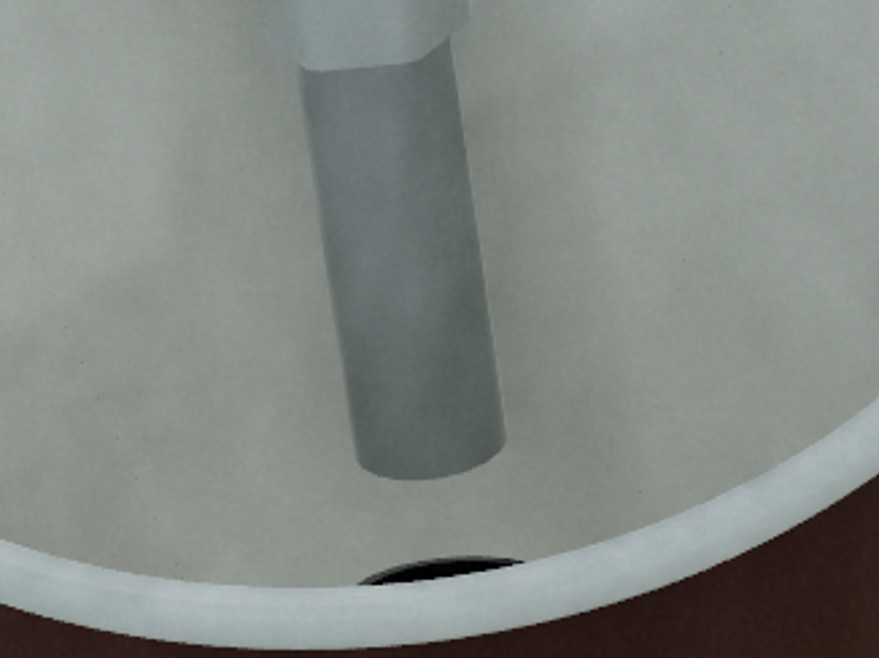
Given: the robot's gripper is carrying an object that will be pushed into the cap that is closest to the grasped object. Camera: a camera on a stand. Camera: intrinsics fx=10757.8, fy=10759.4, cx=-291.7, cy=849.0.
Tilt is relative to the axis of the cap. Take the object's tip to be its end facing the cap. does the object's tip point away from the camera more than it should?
yes

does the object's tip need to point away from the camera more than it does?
no

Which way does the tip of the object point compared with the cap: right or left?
Right

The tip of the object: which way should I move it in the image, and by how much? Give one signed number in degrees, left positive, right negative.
3°

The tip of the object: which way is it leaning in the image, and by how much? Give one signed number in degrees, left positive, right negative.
-3°

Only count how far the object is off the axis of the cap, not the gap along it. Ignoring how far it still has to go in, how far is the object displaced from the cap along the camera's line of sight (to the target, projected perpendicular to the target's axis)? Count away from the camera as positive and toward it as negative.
+2 mm

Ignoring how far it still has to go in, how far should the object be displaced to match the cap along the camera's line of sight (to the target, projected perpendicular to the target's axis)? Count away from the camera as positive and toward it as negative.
-2 mm

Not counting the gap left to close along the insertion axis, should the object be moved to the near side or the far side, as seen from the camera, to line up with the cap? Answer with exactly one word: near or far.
near
